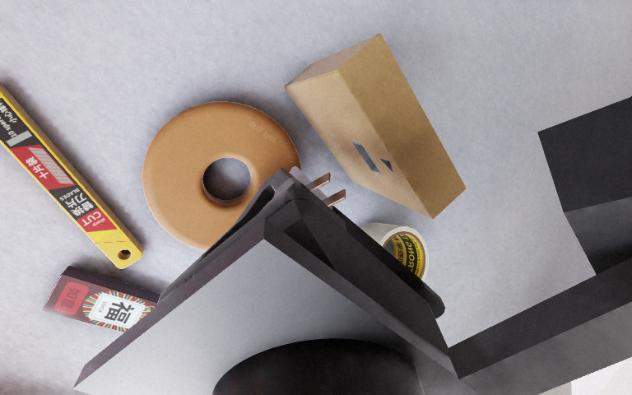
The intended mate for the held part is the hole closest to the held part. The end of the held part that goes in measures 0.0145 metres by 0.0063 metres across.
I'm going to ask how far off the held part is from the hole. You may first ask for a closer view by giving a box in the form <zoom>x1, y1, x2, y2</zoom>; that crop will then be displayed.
<zoom>290, 120, 400, 230</zoom>
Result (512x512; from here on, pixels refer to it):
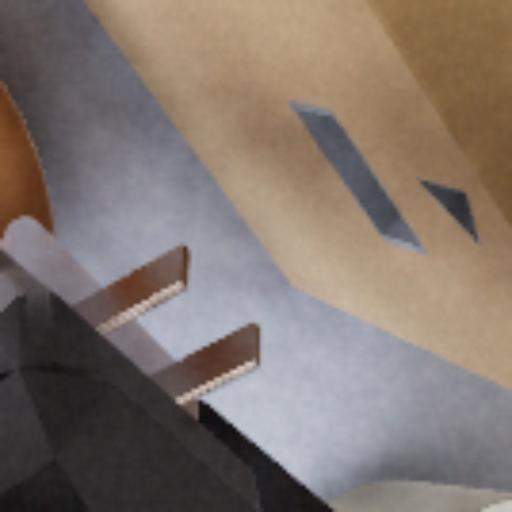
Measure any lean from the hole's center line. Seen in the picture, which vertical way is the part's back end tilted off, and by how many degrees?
Up, 12.6°
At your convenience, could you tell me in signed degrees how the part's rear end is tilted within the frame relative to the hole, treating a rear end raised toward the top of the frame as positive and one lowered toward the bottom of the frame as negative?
+12.6°
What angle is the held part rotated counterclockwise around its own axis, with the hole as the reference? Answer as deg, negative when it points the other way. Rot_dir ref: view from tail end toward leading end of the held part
-9.3
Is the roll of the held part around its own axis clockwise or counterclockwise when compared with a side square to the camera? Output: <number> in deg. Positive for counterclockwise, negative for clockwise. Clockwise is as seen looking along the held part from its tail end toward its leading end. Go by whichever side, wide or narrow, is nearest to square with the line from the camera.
-35.1
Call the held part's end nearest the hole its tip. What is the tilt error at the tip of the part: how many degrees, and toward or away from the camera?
32.5° toward the camera
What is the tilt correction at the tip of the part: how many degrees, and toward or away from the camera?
32.5° away from the camera
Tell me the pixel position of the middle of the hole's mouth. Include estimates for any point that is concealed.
(358, 178)
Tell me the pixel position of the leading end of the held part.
(223, 305)
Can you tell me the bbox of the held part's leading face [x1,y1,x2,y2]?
[181, 241, 263, 367]
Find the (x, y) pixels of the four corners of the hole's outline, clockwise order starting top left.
(294, 108), (334, 117), (422, 248), (380, 233)
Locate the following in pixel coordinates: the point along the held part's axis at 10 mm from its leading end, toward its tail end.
(147, 345)
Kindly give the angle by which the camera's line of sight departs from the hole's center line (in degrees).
73.9
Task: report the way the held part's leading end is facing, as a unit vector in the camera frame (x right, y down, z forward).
[0.79, -0.41, -0.46]
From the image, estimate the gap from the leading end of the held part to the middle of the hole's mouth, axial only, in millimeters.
19.7
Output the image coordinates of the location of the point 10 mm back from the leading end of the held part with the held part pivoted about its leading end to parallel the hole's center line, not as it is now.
(152, 368)
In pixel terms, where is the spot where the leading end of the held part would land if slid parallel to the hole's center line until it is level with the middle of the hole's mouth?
(362, 181)
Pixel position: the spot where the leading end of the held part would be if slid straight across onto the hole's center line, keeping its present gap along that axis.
(219, 301)
